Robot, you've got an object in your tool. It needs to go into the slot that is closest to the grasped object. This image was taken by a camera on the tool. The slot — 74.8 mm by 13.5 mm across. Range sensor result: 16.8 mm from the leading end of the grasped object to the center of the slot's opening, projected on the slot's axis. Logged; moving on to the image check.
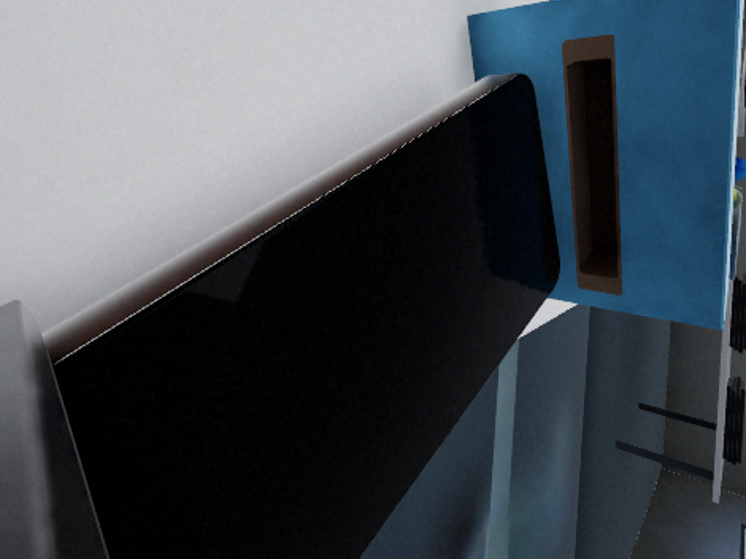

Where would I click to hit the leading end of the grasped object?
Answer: [532, 181]

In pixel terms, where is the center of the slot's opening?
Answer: [593, 176]

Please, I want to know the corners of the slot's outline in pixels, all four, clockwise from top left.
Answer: [566, 62], [611, 57], [618, 278], [579, 273]

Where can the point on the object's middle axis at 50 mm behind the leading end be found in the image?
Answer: [439, 272]

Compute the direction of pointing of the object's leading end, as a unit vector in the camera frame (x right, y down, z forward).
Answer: [0.59, -0.47, 0.65]

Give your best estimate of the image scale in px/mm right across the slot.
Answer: 3.1

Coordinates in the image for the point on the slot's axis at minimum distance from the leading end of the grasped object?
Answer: [578, 194]

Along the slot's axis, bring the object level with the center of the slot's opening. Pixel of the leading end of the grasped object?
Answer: [551, 165]

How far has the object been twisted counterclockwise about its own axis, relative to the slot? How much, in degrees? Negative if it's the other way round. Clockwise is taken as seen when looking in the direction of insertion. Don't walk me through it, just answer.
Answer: 0

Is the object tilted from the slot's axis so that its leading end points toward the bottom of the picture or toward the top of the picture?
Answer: Up

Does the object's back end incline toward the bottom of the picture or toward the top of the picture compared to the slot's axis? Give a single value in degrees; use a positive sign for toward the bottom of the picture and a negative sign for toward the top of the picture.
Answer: 9

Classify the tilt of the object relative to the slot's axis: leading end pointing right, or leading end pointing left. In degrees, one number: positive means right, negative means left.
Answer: 5
